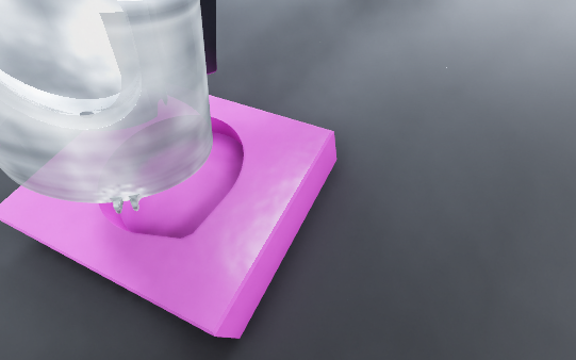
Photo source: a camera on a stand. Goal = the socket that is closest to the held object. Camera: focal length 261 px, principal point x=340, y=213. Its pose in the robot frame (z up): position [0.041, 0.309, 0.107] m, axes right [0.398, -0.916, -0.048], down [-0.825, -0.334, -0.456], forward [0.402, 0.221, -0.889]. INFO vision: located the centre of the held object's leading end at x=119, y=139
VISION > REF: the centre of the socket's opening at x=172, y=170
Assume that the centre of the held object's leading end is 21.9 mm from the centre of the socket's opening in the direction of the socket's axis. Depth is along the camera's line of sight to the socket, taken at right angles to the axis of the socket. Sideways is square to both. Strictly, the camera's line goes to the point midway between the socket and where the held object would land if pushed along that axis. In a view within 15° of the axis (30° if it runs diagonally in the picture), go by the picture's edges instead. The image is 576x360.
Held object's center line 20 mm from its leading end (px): x=95, y=84
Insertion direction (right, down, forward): [0.05, 0.46, 0.89]
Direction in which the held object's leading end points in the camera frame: [-0.30, 0.57, 0.76]
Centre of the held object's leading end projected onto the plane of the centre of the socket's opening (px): x=161, y=176

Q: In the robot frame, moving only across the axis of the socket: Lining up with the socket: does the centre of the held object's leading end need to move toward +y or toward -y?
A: -y

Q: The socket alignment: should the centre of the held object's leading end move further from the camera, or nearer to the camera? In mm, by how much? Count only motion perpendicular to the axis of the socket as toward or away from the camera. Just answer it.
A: Nearer, 1.4 mm

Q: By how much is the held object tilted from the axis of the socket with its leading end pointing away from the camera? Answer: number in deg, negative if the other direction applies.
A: 10

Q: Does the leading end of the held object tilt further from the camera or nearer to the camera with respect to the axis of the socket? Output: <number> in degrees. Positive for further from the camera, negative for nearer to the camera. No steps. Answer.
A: 10

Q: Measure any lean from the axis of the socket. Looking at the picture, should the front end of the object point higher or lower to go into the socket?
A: higher

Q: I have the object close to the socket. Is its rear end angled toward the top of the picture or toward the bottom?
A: Top

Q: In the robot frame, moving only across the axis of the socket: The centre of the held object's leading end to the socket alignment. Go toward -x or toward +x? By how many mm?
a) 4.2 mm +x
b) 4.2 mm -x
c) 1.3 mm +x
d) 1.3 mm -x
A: a

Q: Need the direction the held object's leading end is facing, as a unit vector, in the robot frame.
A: [-0.29, 0.25, -0.92]

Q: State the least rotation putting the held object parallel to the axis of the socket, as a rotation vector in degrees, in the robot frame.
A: [-15, -17, 0]
